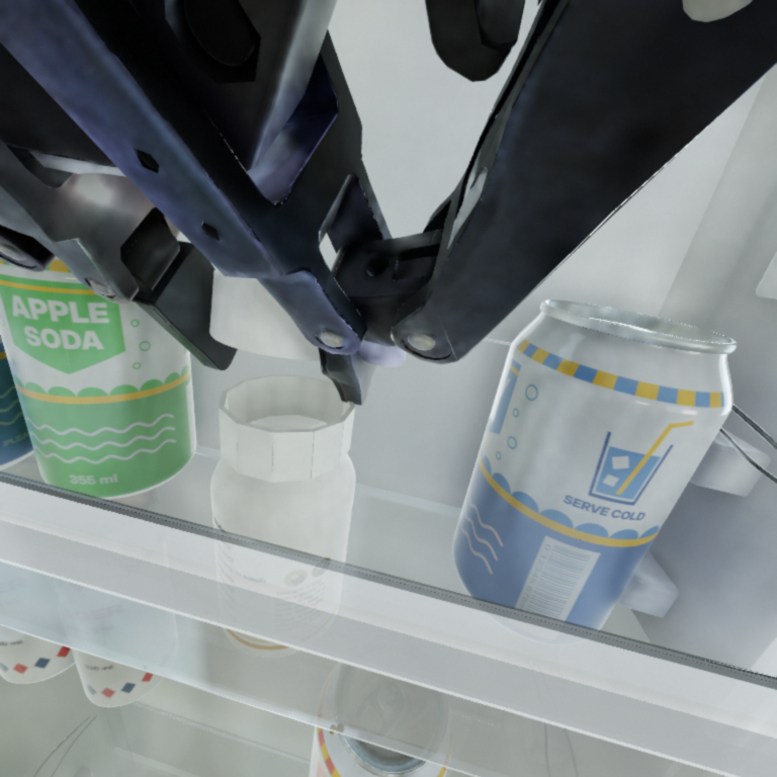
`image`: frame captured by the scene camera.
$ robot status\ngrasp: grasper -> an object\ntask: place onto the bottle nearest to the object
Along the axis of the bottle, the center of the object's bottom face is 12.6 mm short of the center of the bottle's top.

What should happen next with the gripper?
Swing the object's top 3° to the left and 6° toward the viewer, pivoting on its leading end. Shift the object 1 mm to the right and 15 mm toward the viewer. Then slide it straight on.

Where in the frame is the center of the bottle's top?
(290, 398)

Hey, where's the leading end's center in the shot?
(288, 341)

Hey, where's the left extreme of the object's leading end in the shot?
(211, 331)

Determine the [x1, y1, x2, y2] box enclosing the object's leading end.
[209, 326, 357, 361]

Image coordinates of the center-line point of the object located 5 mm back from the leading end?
(289, 326)

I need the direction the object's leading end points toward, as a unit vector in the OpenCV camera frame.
[-0.19, 0.94, 0.28]

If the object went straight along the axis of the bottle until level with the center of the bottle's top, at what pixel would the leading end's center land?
(286, 378)

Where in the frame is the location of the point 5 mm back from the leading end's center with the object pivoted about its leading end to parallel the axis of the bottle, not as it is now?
(288, 326)
